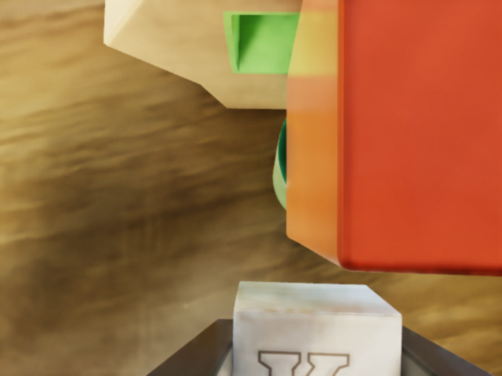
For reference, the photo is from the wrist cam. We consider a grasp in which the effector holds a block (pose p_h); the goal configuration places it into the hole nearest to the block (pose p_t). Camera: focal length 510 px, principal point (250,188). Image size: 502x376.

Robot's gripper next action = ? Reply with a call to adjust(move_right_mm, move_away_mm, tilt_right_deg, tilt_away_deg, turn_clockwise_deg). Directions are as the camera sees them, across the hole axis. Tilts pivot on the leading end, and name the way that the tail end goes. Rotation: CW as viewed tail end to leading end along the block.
adjust(0.4, -8.8, 1, -3, 0)
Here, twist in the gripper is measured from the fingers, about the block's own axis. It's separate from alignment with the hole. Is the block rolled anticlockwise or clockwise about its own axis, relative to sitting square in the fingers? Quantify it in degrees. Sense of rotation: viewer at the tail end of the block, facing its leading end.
anticlockwise, 0.4°
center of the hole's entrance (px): (313,48)
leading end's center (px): (309,294)
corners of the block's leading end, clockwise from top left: (239,280), (366,284), (402,314), (232,308)
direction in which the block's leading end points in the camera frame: [0.03, -1.00, 0.02]
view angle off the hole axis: 70.2°
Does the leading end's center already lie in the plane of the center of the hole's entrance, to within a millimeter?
no
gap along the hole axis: 48.8 mm
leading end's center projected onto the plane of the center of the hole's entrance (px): (311,63)
